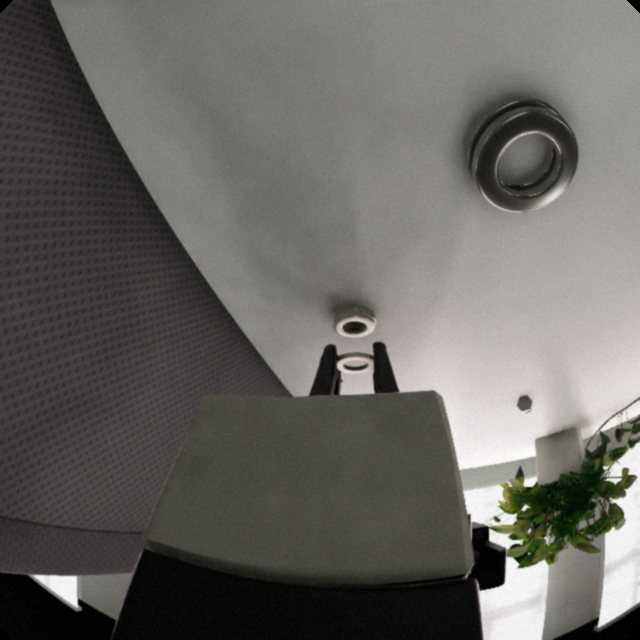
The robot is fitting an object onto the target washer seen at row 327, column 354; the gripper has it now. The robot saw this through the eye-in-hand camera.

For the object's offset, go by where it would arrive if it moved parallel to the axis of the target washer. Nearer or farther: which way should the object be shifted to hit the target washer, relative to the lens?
Nearer
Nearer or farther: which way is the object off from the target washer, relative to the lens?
Farther
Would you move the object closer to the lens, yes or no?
Yes
